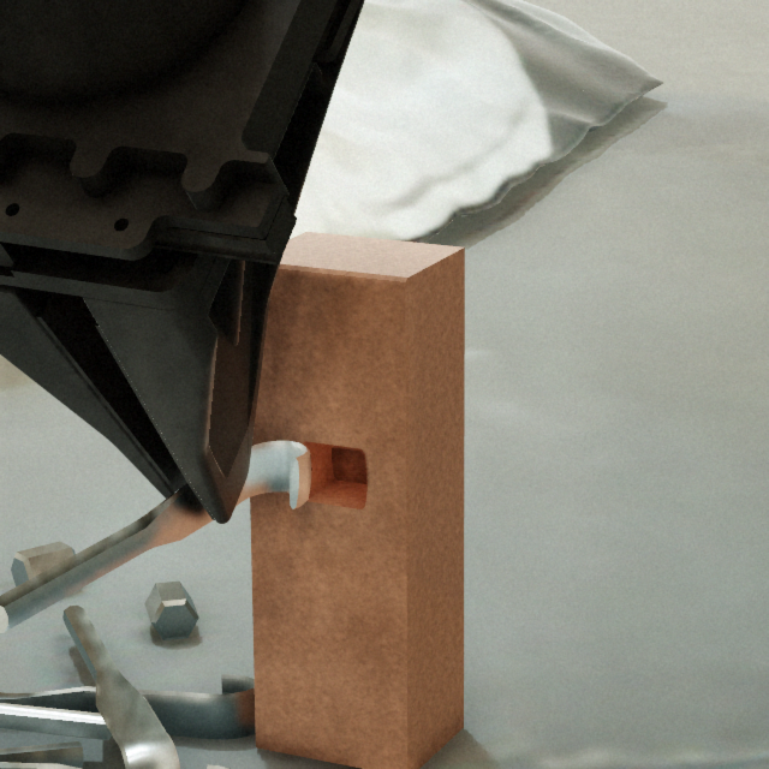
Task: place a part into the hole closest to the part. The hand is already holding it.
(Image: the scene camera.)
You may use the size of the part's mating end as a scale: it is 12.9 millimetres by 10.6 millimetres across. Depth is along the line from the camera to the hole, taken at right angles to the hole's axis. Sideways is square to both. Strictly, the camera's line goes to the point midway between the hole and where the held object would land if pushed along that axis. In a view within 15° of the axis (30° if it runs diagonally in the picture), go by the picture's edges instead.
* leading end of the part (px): (295, 466)
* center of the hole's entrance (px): (333, 475)
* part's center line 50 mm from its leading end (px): (168, 538)
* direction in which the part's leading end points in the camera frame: [0.43, -0.23, 0.87]
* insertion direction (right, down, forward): [0.43, -0.26, 0.87]
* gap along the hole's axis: 2.1 mm
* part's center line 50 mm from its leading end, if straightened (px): (168, 546)
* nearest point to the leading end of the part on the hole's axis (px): (328, 478)
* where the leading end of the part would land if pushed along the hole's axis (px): (300, 463)
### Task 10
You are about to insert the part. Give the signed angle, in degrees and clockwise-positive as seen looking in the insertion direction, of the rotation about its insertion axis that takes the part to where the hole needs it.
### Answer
-3°
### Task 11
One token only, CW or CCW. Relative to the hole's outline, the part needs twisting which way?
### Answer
CCW
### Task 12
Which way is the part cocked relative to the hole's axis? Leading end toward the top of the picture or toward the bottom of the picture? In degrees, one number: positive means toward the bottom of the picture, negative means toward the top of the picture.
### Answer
1
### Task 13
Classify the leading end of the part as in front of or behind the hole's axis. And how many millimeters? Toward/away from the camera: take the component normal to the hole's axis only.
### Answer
behind, 4.9 mm
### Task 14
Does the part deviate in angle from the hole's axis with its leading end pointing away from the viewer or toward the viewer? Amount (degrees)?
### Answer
away, 1°
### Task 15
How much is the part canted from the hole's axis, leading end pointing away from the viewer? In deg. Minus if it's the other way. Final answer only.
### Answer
1
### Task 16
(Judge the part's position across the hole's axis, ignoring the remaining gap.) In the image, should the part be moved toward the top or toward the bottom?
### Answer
Bottom
